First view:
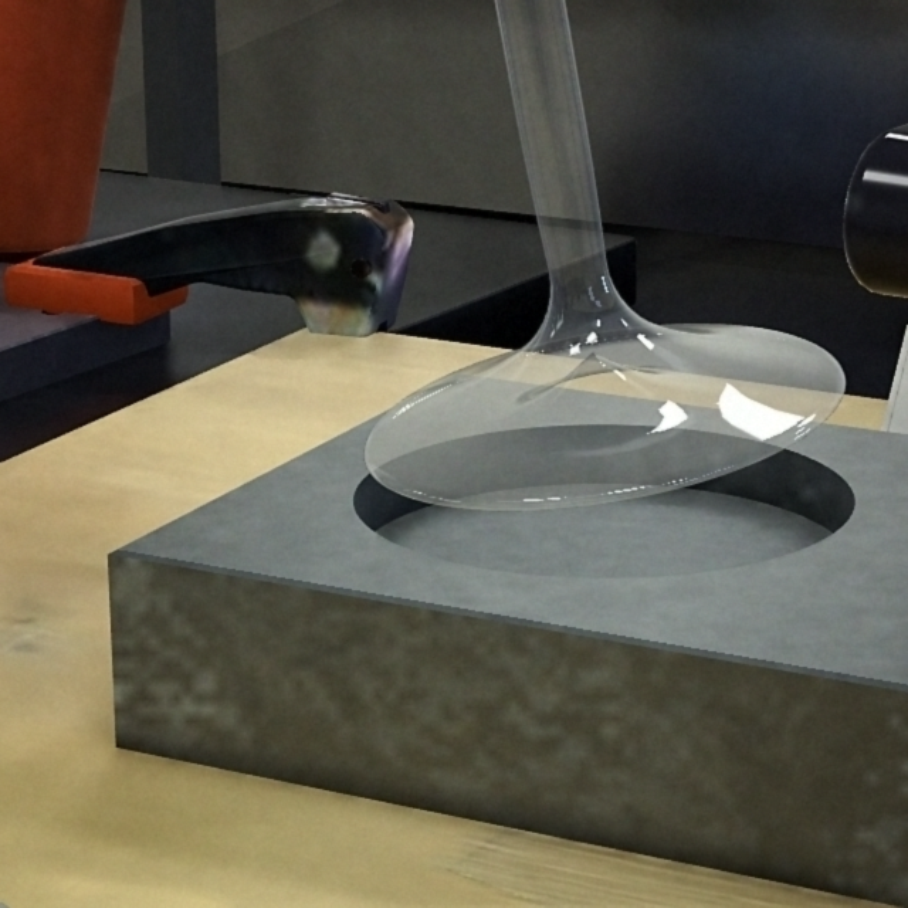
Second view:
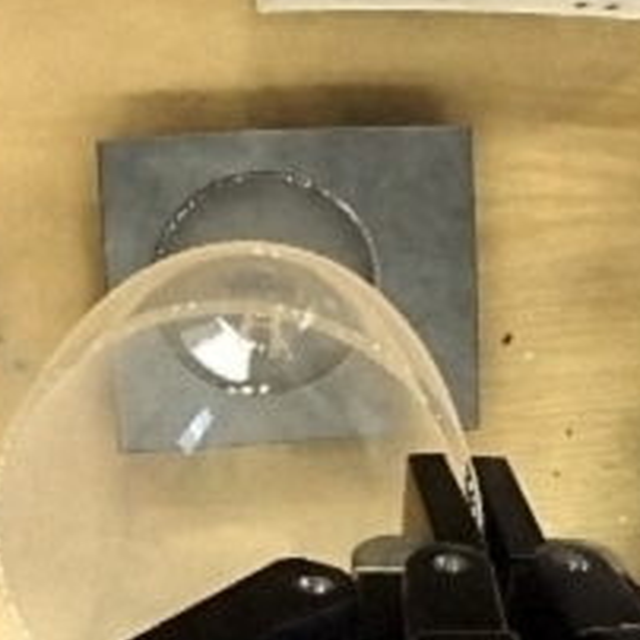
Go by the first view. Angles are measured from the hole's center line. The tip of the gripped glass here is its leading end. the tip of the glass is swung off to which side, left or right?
right
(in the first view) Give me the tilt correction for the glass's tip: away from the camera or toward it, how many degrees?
Toward the camera, 3°
